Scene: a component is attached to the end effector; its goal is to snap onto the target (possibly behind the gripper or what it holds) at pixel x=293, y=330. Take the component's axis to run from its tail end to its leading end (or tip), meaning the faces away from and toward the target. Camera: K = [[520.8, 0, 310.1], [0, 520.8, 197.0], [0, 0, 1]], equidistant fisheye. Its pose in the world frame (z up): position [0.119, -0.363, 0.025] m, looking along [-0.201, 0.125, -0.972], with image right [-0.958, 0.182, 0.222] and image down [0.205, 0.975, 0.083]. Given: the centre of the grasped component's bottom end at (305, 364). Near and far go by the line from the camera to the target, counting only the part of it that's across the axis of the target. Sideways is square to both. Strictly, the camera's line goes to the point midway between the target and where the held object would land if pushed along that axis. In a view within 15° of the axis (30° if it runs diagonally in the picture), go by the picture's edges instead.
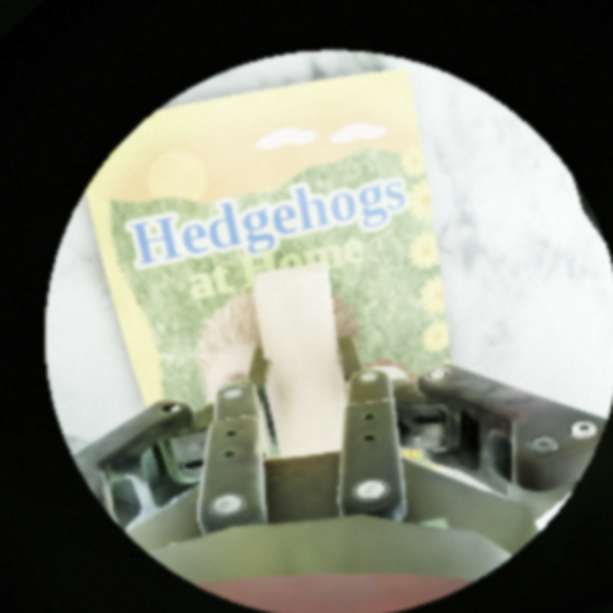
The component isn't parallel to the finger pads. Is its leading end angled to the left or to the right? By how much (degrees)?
0°
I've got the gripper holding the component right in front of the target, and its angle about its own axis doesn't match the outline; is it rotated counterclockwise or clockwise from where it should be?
It's rotated 4° clockwise from where it should be.
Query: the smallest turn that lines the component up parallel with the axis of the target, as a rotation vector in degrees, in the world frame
[-2, -12, 0]
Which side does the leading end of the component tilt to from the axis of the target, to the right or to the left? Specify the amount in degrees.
right, 11°
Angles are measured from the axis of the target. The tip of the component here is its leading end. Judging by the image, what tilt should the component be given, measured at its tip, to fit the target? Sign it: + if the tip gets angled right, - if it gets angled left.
-11°
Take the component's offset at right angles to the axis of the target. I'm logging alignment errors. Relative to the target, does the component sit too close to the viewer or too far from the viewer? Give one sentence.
It sits too far from the viewer.
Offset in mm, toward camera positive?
-8.0 mm
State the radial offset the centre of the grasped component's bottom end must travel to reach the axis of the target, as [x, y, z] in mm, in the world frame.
[-0.3, -8.4, 0.0]
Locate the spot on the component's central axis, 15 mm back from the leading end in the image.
(305, 381)
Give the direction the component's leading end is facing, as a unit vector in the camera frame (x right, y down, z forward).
[-0.01, -0.09, 1.00]
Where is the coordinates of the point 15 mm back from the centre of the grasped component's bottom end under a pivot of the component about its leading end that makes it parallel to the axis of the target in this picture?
(314, 380)
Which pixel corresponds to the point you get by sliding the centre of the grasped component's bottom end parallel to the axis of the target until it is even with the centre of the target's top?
(297, 349)
